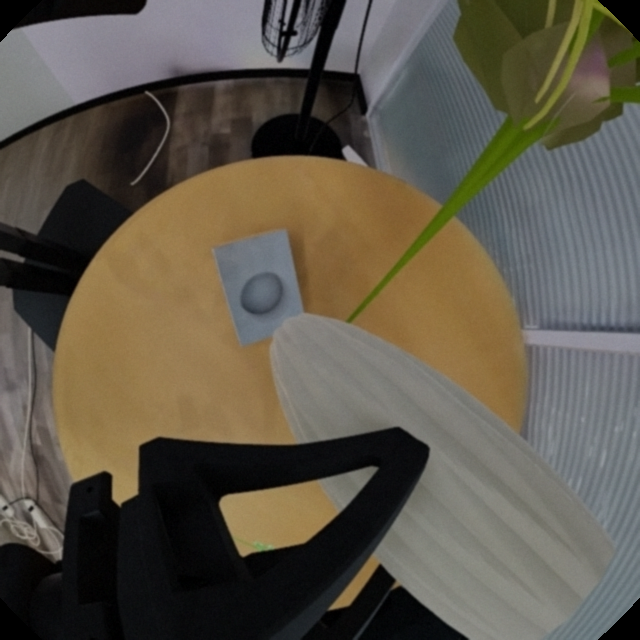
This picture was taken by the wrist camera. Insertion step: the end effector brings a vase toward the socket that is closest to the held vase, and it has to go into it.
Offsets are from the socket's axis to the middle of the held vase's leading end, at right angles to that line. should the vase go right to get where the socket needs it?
yes
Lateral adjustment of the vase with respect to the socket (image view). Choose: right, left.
Right
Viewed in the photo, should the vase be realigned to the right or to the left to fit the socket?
Right
